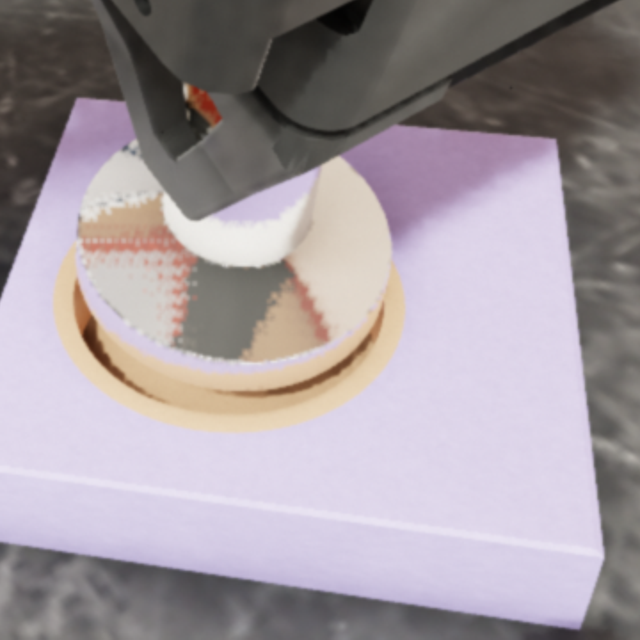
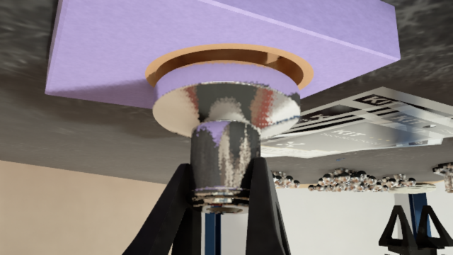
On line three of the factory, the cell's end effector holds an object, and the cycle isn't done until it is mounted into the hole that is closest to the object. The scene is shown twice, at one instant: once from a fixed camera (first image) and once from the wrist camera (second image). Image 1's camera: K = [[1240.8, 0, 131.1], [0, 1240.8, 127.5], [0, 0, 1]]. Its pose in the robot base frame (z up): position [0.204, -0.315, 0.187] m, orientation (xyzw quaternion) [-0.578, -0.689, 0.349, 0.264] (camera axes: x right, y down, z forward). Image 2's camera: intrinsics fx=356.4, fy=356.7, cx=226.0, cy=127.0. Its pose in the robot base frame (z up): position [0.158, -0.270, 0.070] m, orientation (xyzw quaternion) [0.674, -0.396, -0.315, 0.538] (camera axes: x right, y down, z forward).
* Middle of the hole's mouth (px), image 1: [227, 291]
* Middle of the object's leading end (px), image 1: [230, 257]
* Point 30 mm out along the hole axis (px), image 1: [228, 167]
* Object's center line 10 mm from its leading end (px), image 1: [235, 222]
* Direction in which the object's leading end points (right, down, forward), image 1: [-0.03, 0.69, 0.73]
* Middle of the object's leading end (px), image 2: [226, 99]
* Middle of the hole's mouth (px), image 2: [229, 80]
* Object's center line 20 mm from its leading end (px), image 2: [225, 147]
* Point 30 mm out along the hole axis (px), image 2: [229, 156]
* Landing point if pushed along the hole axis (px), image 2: [226, 81]
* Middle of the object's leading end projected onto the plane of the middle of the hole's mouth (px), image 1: [230, 285]
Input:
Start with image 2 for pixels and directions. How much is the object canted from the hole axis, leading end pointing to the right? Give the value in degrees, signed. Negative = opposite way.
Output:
0.9
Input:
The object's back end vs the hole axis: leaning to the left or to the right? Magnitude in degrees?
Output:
0.9 deg left
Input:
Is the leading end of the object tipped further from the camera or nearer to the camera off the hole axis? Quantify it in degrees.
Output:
9.3 deg further
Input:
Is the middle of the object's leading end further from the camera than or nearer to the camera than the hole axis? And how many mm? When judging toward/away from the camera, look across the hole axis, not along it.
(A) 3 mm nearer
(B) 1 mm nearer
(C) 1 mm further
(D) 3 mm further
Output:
C
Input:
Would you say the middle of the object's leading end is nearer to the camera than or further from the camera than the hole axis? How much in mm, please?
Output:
1 mm further
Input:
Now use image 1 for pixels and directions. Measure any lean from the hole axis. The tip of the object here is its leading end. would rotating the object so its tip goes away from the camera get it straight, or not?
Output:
no
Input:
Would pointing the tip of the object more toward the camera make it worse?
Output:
No
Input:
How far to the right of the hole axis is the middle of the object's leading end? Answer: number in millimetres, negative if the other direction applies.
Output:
0
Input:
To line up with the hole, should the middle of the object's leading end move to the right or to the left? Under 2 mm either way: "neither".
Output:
neither
